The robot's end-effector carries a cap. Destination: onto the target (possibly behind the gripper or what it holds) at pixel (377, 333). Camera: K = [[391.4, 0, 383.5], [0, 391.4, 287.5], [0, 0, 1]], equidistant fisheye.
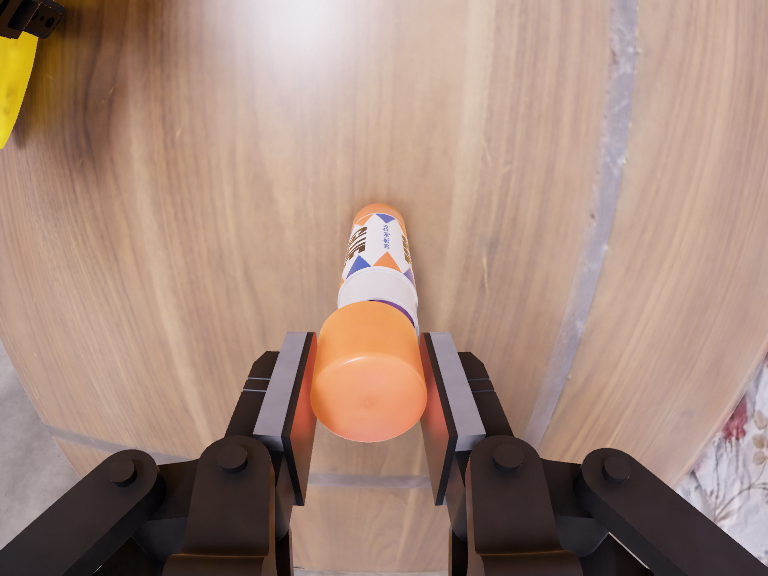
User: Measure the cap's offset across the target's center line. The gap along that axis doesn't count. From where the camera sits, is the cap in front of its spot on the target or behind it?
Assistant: in front
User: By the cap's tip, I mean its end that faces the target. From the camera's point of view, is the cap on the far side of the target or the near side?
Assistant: The near side
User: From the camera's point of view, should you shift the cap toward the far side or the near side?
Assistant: The far side
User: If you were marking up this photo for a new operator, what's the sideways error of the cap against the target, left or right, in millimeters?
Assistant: Left, 2.6 mm
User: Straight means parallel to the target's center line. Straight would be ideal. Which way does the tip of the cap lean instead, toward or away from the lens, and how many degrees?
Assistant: Away from the lens, 4°
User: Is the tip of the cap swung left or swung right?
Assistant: It's swung left.
